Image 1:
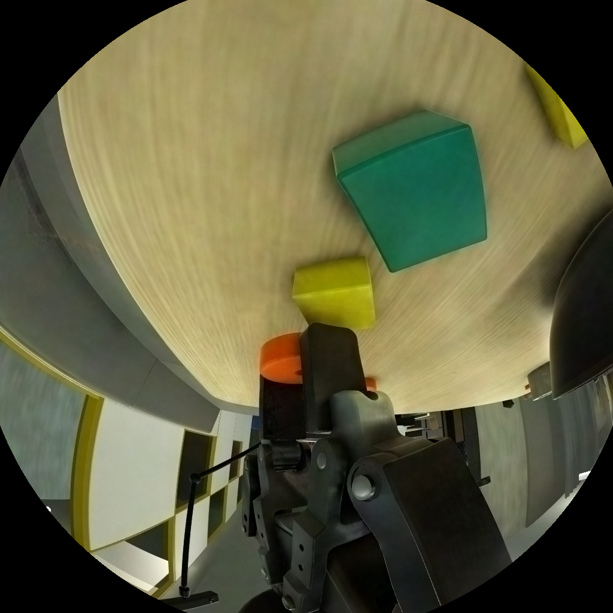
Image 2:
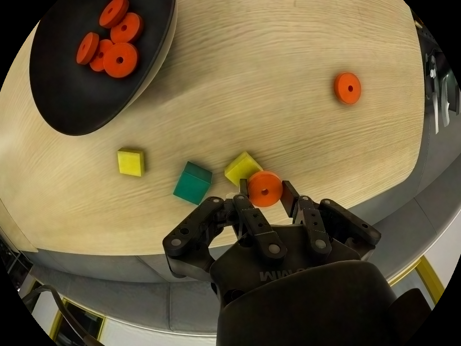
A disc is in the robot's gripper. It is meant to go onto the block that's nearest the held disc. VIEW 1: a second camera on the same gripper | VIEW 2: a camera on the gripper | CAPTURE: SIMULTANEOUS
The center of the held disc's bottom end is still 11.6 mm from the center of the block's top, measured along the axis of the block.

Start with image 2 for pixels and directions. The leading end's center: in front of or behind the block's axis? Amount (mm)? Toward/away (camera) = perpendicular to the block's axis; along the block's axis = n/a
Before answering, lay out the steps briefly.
Image 2: leading end at (263, 187), block at (245, 175)
Image 1: leading end at (301, 350), block at (338, 314)
Let g be the gap along the axis, d the offset away from image 2's camera, and s the offset to the right in image 2
s ≈ 14.9 mm
In image 2 it looks 15.8 mm out along the axis: 0.5 g + 0.86 d - 0.07 s = 15.8
In image 1 it looks 15.7 mm out along the axis: 0.83 g - 0.15 d + 0.53 s = 15.7
Solving: g = 11.7 mm, d = 12.8 mm
So: 12.8 mm behind
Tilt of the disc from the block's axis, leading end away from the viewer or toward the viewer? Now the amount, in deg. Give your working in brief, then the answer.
If it were straight, the disc would be seen about 36° from end-on
It's seen about 28° from end-on
Its rear end leans 36 - 28 = 8° toward the viewer, so its leading end points away from the viewer
So: 8° away
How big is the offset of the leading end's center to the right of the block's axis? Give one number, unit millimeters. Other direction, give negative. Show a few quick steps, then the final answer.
Leading end at (263, 187), block at (245, 175)
Gap along the axis ≈ 11.6 mm
Pushed straight on, it lands at (261, 181)
Its miss has a component of 13.9 px to the right
Scale that way ≈ 0.93 px/mm
Offset = 13.9 / 0.93 = 14.9 mm
So: 14.9
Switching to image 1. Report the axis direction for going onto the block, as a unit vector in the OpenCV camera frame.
[0.05, -0.81, 0.58]
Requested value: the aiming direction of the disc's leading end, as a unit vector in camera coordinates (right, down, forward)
[-0.07, -0.82, 0.57]
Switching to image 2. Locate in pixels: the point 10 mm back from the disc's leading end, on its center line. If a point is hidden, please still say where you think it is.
(265, 191)
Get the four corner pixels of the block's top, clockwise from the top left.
(224, 175), (246, 156), (265, 175), (243, 192)
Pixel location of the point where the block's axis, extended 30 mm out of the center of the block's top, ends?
(248, 191)
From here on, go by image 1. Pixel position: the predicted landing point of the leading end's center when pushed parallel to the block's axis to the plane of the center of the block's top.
(303, 328)
